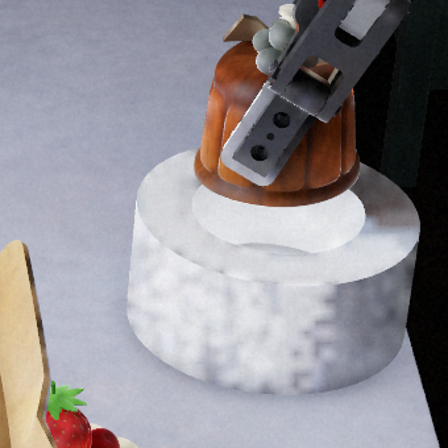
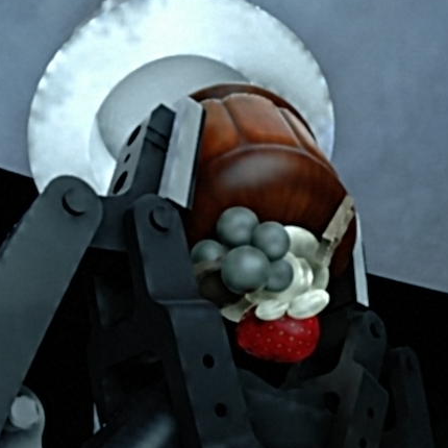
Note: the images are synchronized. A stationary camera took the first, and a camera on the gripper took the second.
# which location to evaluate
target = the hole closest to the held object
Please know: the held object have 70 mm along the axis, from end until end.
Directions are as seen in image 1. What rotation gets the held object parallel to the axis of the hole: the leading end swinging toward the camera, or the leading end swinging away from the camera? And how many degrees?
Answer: away, 1°
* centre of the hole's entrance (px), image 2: [184, 150]
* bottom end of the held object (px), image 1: [276, 170]
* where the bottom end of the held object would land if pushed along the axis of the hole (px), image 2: [225, 165]
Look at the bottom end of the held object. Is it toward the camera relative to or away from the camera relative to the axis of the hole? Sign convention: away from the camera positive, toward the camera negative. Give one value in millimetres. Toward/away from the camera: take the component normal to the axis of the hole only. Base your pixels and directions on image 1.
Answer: +15.3
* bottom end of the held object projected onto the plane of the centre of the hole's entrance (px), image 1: [274, 188]
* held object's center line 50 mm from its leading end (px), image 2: [273, 257]
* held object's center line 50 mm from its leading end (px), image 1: [282, 51]
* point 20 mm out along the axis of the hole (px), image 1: [284, 163]
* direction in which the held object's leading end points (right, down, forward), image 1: [-0.04, 0.89, 0.46]
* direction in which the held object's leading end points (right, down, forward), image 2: [-0.22, -0.41, 0.89]
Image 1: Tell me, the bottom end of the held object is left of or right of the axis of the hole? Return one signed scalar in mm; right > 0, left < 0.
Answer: -2.4
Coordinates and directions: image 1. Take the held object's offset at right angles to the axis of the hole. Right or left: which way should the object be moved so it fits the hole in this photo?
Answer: right
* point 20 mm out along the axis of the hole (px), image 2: [190, 177]
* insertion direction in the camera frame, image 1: [-0.10, 0.87, 0.48]
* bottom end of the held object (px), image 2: [229, 175]
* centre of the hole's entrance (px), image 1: [278, 209]
